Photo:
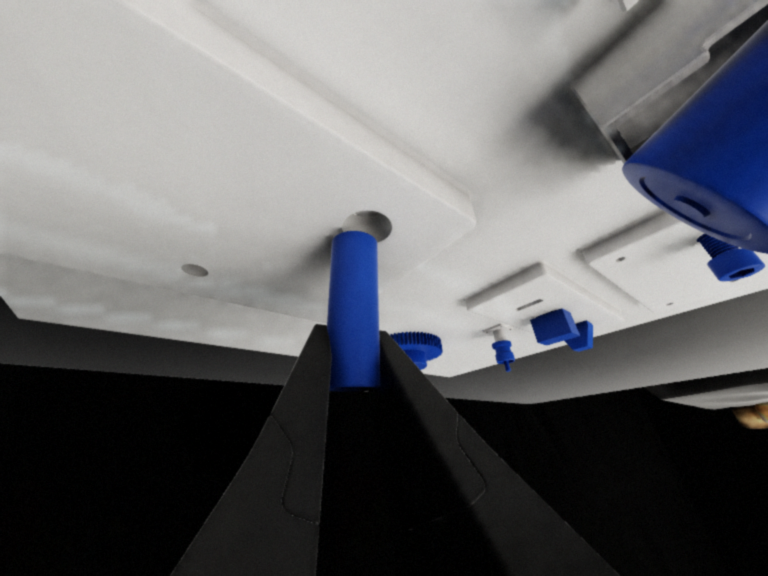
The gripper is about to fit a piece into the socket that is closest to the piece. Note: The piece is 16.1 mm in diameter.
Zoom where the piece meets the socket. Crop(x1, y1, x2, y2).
crop(220, 130, 510, 420)
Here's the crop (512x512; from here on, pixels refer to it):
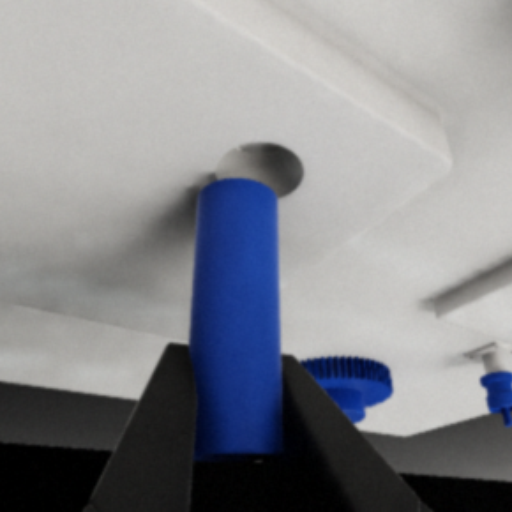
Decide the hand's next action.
Tilt the piece's tail end 5° toward the viewer, pivoting on its leading end. Shift the piece 4.4 mm to the right and 5.5 mm toward the viewer. Then push it straight in.
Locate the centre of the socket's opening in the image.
(259, 174)
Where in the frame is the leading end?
(238, 200)
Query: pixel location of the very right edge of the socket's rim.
(303, 174)
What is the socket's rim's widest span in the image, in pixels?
86 px
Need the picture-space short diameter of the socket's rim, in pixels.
59 px
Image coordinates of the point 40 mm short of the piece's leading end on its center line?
(234, 400)
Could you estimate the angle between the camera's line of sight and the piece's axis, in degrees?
56°
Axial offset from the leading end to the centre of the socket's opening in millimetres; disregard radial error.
1.8 mm
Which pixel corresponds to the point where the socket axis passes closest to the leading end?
(260, 181)
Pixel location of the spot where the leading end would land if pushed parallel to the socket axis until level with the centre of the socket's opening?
(238, 193)
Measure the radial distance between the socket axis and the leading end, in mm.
7.0 mm
